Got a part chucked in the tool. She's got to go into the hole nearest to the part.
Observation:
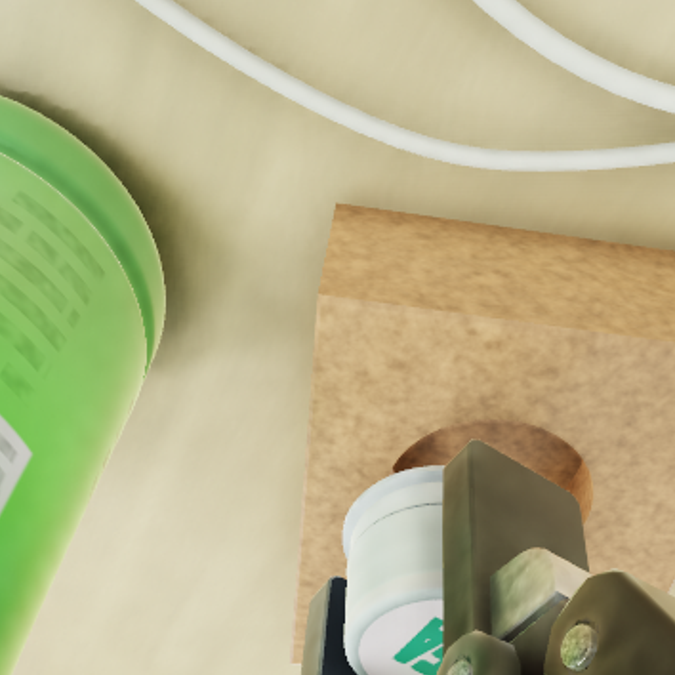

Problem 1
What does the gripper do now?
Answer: Move the part 0.008 m right and 0.007 m away from the camera. Then push it straight in.
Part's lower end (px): [441, 537]
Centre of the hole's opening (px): [488, 500]
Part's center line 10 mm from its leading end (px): [442, 583]
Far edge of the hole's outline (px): [487, 570]
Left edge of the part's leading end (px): [343, 540]
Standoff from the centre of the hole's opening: 0.016 m
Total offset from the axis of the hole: 0.011 m
